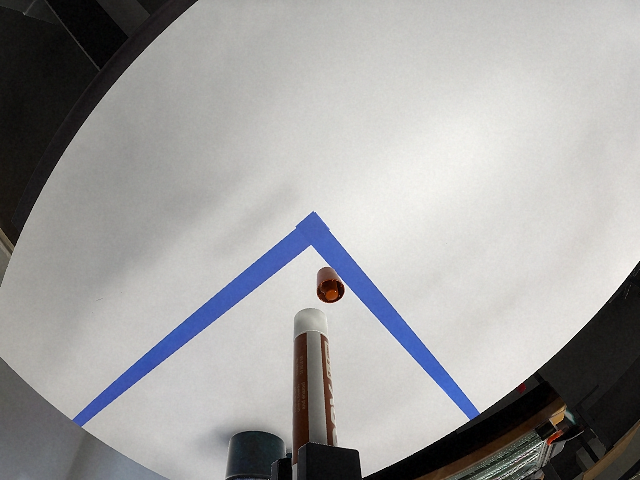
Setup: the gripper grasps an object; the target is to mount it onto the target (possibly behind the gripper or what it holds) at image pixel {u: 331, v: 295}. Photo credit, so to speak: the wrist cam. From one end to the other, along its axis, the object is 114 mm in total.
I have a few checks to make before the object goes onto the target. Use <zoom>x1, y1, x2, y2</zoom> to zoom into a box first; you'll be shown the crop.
<zoom>230, 230, 360, 360</zoom>
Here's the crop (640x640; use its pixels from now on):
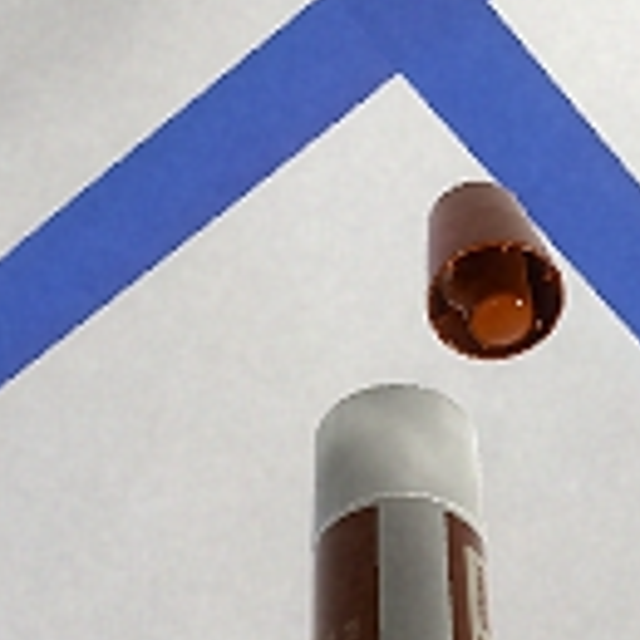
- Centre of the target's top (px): (501, 322)
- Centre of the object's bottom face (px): (395, 441)
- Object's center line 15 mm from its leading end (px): (398, 543)
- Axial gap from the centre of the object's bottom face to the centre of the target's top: 35.8 mm
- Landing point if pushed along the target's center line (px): (374, 279)
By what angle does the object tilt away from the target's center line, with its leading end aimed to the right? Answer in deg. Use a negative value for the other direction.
5
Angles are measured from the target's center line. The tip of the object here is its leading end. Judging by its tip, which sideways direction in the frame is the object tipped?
Right
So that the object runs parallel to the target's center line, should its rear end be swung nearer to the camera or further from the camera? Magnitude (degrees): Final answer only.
8° nearer
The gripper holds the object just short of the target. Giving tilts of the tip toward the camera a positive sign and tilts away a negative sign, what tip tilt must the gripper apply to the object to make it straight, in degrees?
-8°
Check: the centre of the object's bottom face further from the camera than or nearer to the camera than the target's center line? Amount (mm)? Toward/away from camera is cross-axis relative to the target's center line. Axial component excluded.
10.3 mm nearer
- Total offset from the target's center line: 18.4 mm
